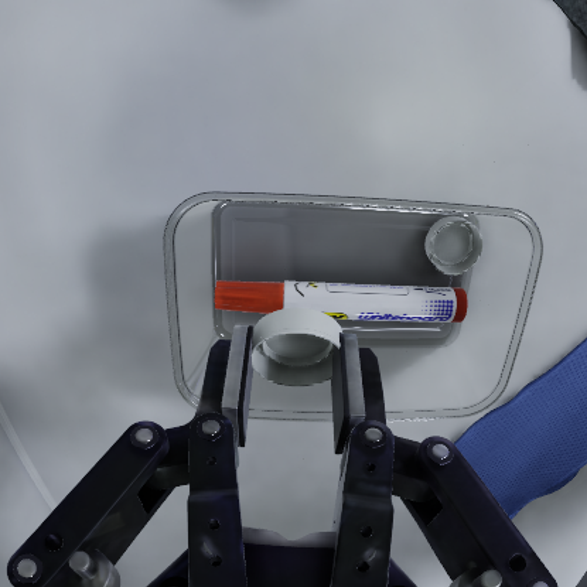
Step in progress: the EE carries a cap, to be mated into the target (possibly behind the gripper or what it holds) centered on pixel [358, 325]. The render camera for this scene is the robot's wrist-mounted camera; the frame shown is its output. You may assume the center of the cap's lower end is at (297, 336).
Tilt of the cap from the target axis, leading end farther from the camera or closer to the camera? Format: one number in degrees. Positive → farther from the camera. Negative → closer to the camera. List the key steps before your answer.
Leading end at (297, 336)
10 mm back along its center line: (297, 359)
If it were straight, that would be at (298, 352)
The difference has a component of 8.7 px farther from the camera
At about 2.46 px/mm, that's 8.7 / 2.46 = 3.5 mm
Its back end leans asin(3.5 / 10) = 20° that way, so its leading end points closer to the camera
Final answer: -20
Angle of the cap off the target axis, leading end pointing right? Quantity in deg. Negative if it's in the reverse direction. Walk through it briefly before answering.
Leading end at (297, 336)
10 mm back along its center line: (297, 359)
If it were straight, that would be at (298, 352)
The difference has a component of 2.5 px left
At about 2.95 px/mm, that's 2.5 / 2.95 = 0.8 mm
Its back end leans asin(0.8 / 10) = 5° that way, so its leading end points right
Final answer: 5
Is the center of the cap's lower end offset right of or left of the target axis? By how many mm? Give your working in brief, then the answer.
Leading end at (297, 336), target at (358, 325)
Gap along the axis ≈ 31.7 mm
Pushed straight in, it lands at (296, 298)
Its miss has a component of 56.4 px left
Scale that way ≈ 2.34 px/mm
Offset = 56.4 / 2.34 = 24.1 mm
Final answer: left, 24.1 mm
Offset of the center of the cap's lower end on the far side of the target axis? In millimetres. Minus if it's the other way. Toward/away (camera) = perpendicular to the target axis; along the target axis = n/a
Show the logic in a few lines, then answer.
Leading end at (297, 336), target at (358, 325)
Gap along the axis ≈ 31.7 mm
Pushed straight in, it lands at (296, 298)
Its miss has a component of 37.5 px closer to the camera
Scale that way ≈ 2.06 px/mm
Offset = 37.5 / 2.06 = 18.2 mm
Final answer: -18.2
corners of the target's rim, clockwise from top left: (166, 198), (546, 217), (494, 412), (182, 411)
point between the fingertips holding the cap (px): (293, 347)
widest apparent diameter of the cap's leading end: 90 px
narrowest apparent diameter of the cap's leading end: 55 px
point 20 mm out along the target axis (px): (364, 350)
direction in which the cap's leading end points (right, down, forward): [0.02, -0.65, 0.76]
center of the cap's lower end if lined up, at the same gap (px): (369, 367)
